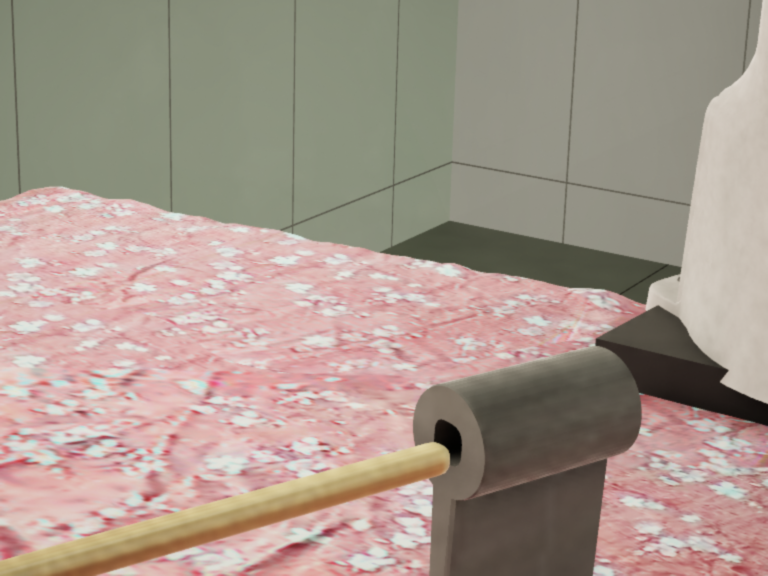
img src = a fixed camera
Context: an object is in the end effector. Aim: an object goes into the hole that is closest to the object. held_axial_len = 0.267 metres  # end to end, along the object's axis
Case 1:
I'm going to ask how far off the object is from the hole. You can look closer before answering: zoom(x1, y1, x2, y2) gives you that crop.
zoom(340, 306, 610, 576)
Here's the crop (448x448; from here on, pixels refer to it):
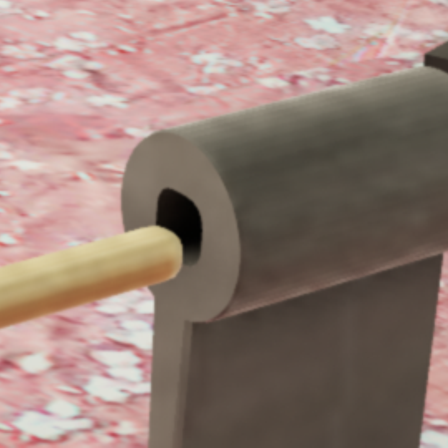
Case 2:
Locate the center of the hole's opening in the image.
(178, 227)
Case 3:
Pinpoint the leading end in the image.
(174, 248)
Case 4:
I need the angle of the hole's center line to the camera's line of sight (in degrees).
55°
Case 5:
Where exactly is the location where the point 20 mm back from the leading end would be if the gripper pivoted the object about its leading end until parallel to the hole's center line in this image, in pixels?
(51, 282)
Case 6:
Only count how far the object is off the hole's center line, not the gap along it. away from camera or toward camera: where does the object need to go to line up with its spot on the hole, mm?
away from camera, 9.6 mm
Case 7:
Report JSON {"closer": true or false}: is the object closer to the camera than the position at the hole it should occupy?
{"closer": true}
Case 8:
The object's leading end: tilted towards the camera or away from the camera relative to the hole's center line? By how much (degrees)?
0°
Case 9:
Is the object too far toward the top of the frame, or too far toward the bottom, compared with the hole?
Too far toward the bottom
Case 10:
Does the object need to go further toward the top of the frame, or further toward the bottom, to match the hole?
Further toward the top
